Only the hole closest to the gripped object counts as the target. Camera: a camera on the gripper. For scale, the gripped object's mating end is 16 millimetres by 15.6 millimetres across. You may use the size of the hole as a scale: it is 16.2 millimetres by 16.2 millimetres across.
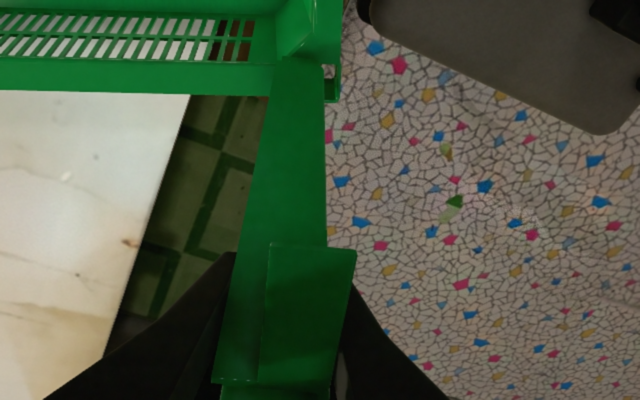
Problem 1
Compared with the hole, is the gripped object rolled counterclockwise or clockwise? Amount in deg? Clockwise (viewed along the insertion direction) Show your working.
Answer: Across its leading end, its midline runs from (280, 73) to (317, 78)
Matched to the hole, that would run from (280, 75) to (317, 76)
So it's rolled about 5° clockwise
Answer: clockwise, 5 degrees

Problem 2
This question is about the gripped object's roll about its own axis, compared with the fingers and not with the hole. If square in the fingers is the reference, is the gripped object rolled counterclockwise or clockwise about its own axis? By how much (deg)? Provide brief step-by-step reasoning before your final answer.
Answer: Across its leading end, its midline runs from (280, 73) to (317, 78)
Square in the fingers, that would run from (280, 74) to (317, 77)
So it's rolled about 2° clockwise
Answer: clockwise, 2 degrees

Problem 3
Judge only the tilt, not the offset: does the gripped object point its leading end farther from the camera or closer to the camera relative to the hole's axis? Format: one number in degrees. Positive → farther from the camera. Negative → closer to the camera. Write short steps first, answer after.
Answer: If it were straight, the gripped object would be seen about 21° from end-on
It's seen about 20° from end-on
Its rear end leans 21 - 20 = 1° closer to the camera, so its leading end points farther from the camera
Answer: 1

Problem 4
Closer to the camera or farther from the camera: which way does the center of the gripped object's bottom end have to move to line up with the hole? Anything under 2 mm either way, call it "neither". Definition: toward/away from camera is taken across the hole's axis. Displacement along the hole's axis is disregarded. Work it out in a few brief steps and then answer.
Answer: Leading end at (299, 75), hole at (318, 82)
Gap along the axis ≈ 2.4 mm
Pushed straight in, it lands at (299, 73)
Its miss has a component of 8.2 px closer to the camera
Scale that way ≈ 2.25 px/mm
Offset = 8.2 / 2.25 = 3.6 mm
Answer: farther
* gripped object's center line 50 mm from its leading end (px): (294, 127)
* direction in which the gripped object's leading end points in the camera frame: [0.00, -0.55, 0.83]
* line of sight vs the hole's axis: 21 degrees
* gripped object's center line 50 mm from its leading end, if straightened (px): (296, 129)
